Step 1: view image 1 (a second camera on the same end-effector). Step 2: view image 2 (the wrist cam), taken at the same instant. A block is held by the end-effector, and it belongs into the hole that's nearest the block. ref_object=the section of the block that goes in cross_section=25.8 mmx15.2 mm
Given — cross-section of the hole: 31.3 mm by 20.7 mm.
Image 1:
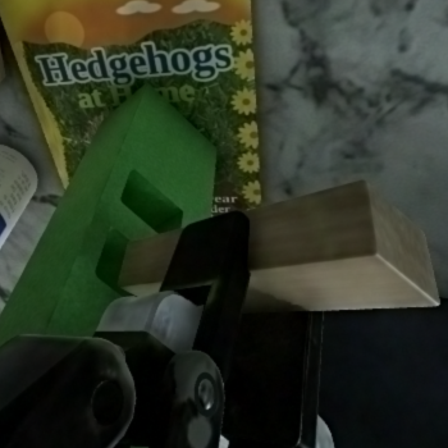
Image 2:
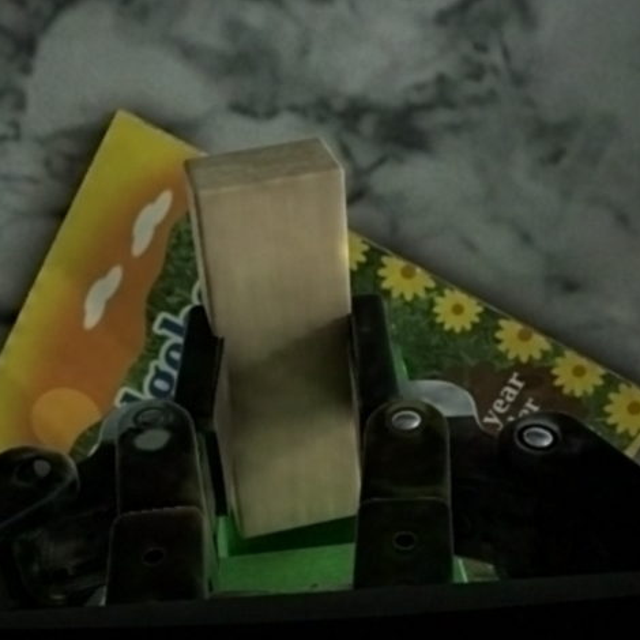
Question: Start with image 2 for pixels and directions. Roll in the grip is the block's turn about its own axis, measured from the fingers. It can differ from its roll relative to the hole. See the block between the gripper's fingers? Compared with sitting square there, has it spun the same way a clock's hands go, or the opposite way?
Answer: It has spun the opposite way to a clock's hands, by 11.6°.
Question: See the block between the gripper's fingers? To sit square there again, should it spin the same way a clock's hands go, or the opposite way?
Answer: It should spin the same way as a clock's hands, by 11.6°.
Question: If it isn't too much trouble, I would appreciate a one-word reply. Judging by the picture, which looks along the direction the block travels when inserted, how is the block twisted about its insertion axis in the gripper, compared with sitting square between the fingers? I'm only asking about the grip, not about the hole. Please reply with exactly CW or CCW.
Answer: CCW
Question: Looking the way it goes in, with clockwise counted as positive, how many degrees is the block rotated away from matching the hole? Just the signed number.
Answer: -10.6
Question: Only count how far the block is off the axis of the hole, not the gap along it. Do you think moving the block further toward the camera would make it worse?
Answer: Yes
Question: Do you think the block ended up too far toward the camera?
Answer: Yes
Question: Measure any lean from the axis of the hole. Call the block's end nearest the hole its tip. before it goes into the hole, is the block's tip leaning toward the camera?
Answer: no
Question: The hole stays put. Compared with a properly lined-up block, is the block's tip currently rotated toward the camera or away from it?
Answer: The tip is rotated 13.7° away from the camera.
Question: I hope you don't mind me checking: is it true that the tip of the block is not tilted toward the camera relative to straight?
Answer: Yes
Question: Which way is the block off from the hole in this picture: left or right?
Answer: right
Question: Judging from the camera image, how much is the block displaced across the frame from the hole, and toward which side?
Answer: 1 mm toward the right
